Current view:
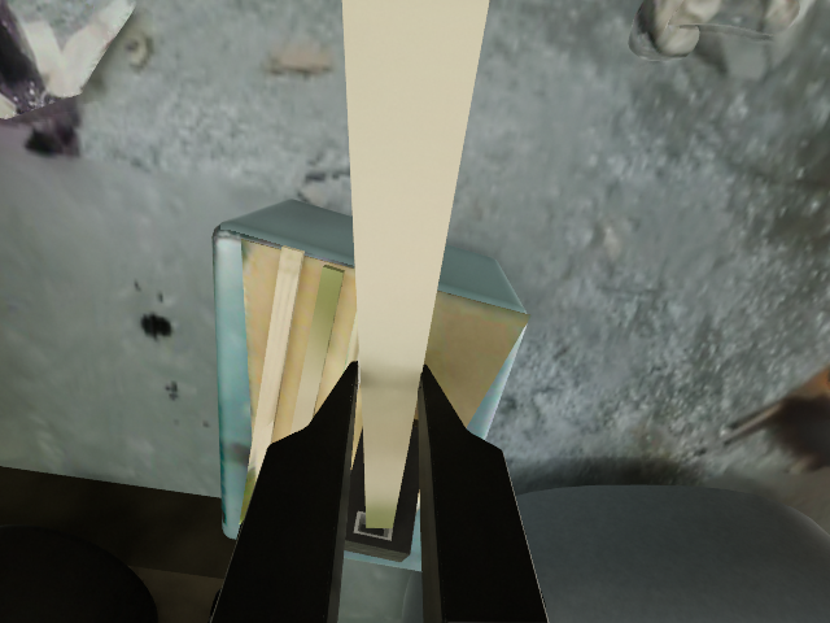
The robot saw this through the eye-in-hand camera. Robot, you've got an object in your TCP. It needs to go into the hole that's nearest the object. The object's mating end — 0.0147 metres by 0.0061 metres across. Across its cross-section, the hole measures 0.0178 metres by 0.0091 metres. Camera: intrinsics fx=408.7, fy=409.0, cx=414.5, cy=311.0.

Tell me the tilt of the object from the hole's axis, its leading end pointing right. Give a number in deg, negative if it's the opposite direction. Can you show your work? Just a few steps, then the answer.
Leading end at x=379, y=522
50 mm back along its center line: x=381, y=497
If it were straight, that would be at x=394, y=497
The difference has a component of 12.9 px left
At about 2.14 px/mm, that's 12.9 / 2.14 = 6.0 mm
Its back end leans asin(6.0 / 50) = 7° that way, so its leading end points right
So: 7
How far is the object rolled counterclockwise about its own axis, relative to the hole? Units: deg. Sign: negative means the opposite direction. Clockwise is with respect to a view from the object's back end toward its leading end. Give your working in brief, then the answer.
Across its leading end, its midline runs from x=366, y=522 to x=392, y=522
Matched to the hole, that would run from x=366, y=519 to x=392, y=524
So it's rolled about 9° counterclockwise
So: 9
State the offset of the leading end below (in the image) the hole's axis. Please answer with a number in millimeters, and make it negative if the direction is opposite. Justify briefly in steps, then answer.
Leading end at x=379, y=522, hole at x=374, y=525
Gap along the axis ≈ 7.1 mm
Pushed straight in, it lands at x=377, y=525
Its miss has a component of 0.5 px up in the image
Scale that way ≈ 1.95 px/mm
Offset = 0.5 / 1.95 = 0.3 mm
So: -0.3
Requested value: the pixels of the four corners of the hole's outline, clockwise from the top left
x=360, y=513, x=390, y=520, x=387, y=537, x=357, y=531
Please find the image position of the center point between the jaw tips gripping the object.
x=390, y=369
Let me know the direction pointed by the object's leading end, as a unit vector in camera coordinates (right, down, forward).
[-0.09, 0.63, 0.77]
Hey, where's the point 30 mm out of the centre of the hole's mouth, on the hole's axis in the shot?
x=381, y=512
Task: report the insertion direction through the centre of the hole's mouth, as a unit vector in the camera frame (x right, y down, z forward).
[-0.20, 0.62, 0.76]
